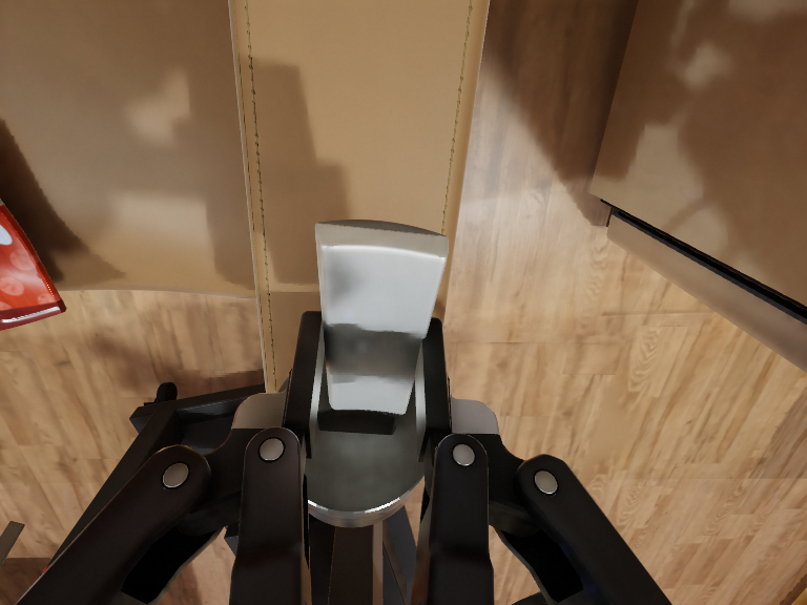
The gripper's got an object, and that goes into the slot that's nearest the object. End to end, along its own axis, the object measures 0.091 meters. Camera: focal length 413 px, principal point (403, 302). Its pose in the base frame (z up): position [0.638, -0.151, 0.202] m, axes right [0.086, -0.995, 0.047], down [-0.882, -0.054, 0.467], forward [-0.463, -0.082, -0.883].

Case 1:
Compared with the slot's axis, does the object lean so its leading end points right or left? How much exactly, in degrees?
0°

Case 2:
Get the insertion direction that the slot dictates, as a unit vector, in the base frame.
[-0.89, 0.00, -0.47]

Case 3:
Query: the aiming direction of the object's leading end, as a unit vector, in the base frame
[-0.91, 0.01, -0.41]

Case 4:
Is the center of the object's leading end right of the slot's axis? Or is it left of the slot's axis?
Right

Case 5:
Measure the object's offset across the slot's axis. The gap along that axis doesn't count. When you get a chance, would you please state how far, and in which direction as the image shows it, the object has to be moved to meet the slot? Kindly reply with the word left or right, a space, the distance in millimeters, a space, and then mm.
left 4.7 mm

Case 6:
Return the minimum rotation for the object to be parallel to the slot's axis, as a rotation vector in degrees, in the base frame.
[0, -4, 0]

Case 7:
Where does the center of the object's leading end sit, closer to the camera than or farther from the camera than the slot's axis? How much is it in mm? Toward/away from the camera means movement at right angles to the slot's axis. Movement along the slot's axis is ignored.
3.4 mm farther

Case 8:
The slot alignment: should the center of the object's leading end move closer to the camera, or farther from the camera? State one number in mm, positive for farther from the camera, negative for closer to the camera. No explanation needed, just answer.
-3.4

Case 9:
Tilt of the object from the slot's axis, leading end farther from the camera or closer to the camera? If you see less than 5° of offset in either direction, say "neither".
neither

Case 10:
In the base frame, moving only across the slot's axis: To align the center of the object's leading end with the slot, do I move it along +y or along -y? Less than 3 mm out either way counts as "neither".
+y

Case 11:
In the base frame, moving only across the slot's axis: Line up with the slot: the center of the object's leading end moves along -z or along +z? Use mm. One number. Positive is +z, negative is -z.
+3.0

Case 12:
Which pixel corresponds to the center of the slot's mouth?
(355, 419)

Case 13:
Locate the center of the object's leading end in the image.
(368, 403)

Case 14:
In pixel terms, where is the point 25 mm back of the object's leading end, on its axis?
(371, 373)

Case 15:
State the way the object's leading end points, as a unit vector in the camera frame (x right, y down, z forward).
[-0.10, 0.62, 0.78]

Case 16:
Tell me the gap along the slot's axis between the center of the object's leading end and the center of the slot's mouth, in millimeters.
9.1

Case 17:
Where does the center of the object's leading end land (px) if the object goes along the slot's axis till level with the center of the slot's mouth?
(367, 411)
